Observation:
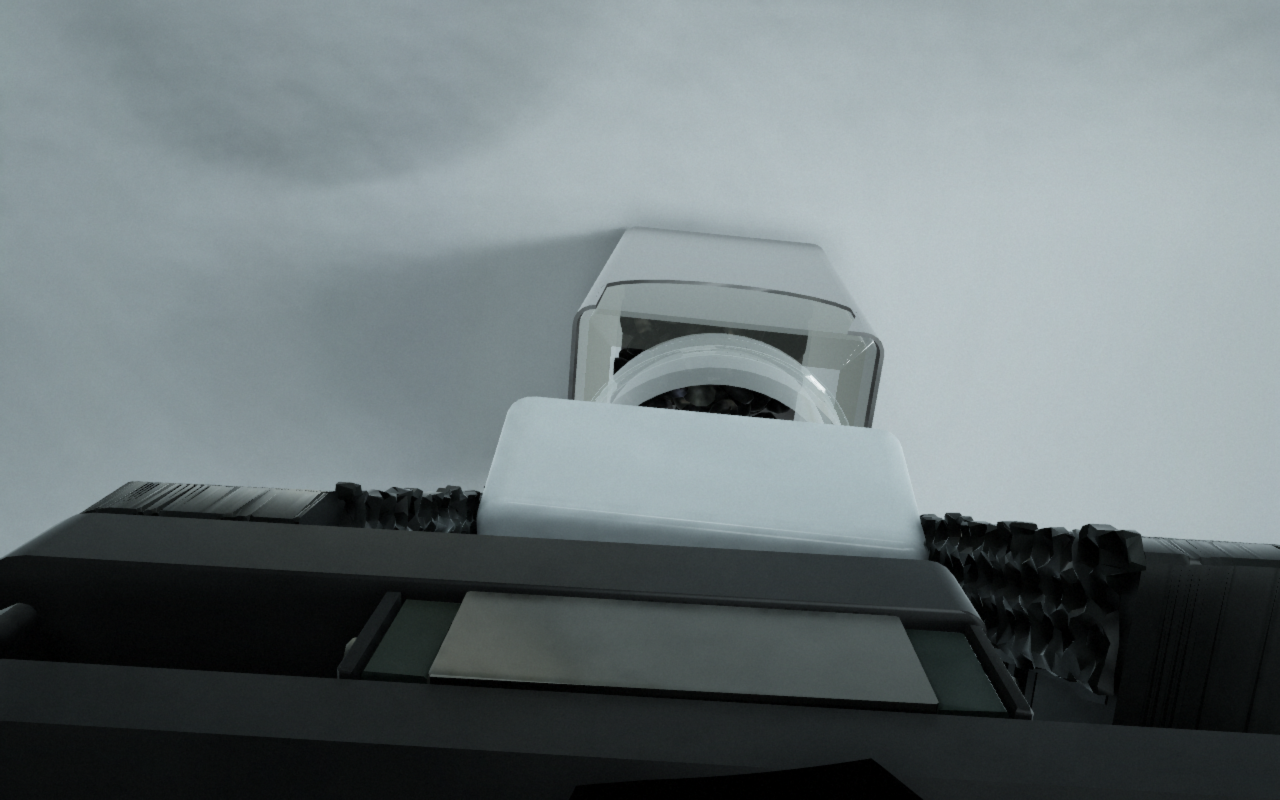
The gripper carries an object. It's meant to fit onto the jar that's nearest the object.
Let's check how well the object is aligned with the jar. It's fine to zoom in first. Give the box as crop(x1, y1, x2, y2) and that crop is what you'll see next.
crop(480, 190, 1090, 800)
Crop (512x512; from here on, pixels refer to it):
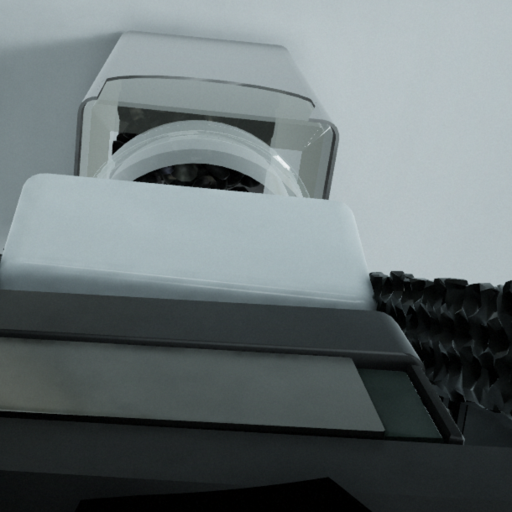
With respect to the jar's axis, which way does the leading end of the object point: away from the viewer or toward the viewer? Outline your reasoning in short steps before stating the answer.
If it were straight, the object would be seen about 28° from end-on
It's seen about 44° from end-on
Its back end leans 44 - 28 = 16° away from the viewer, so its leading end points toward the viewer
Answer: Toward
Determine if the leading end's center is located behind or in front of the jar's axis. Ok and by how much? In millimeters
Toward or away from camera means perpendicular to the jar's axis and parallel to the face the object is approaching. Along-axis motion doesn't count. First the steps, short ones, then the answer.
Leading end at (173, 307), jar at (194, 267)
Gap along the axis ≈ 12.1 mm
Pushed straight on, it lands at (175, 280)
Its miss has a component of 13.4 px away from the viewer
Scale that way ≈ 4.31 px/mm
Offset = 13.4 / 4.31 = 3.1 mm
Answer: Behind, 3.1 mm
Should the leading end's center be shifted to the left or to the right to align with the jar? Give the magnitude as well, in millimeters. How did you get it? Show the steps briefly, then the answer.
Leading end at (173, 307), jar at (194, 267)
Gap along the axis ≈ 12.1 mm
Pushed straight on, it lands at (175, 280)
Its miss has a component of 18.9 px to the left
Scale that way ≈ 4.76 px/mm
Offset = 18.9 / 4.76 = 4.0 mm
Answer: Right, 4.0 mm
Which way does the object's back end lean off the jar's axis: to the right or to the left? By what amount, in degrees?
Right, 1 degree
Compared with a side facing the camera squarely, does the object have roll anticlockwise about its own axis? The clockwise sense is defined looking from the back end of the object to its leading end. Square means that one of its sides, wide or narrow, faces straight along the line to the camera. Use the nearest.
No
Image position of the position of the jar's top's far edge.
(190, 375)
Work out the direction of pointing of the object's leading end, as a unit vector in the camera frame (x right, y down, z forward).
[0.06, -0.58, 0.81]
